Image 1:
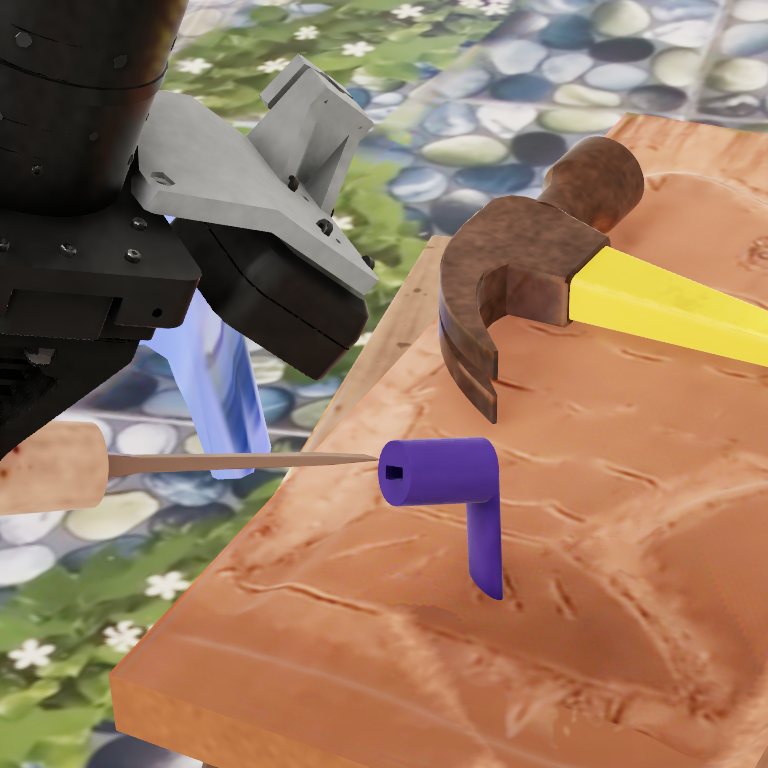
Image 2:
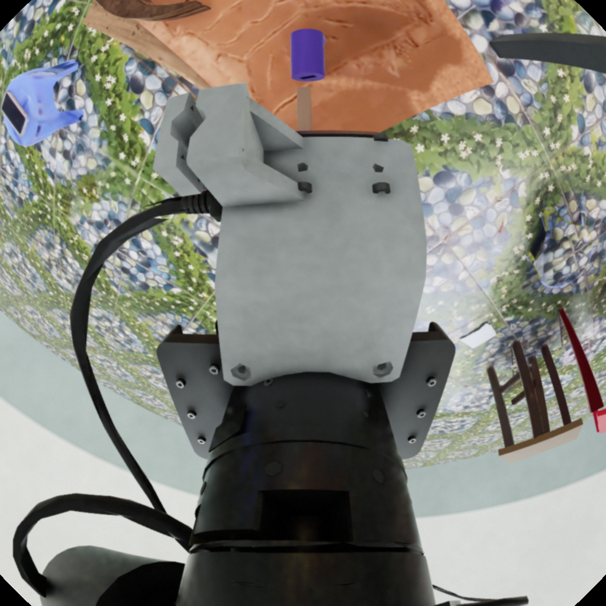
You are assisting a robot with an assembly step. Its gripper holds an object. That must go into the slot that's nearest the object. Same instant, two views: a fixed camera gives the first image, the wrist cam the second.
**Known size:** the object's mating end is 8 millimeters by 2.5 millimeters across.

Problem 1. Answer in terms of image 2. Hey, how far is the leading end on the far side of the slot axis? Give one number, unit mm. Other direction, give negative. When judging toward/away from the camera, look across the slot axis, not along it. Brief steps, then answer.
Image 2: leading end at (303, 87), slot at (308, 77)
Image 1: leading end at (371, 457), slot at (394, 473)
Let g be the gap along the axis, d the offset away from image 2's camera, and s the offset to the right in image 2
s ≈ -2.4 mm
In image 2 it looks 5.7 mm out along the axis: 0.96 g + 0.29 d = 5.7
In image 1 it looks -4.5 mm across the axis (down is positive): 0.79 d + 0.61 s = -4.5
Solving: g = 7.1 mm, d = -3.8 mm
Answer: -3.8
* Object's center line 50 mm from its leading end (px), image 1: (204, 461)
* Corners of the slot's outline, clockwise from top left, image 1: (385, 465), (402, 467), (402, 481), (385, 478)
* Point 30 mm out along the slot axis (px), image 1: (295, 477)
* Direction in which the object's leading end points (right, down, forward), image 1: [0.87, -0.01, 0.50]
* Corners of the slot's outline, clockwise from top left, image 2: (298, 77), (313, 75), (317, 76), (302, 79)
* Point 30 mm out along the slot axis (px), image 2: (309, 127)
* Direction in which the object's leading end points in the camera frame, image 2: [-0.02, -0.88, -0.48]
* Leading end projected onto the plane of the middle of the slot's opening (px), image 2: (303, 75)
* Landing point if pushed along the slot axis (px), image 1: (394, 456)
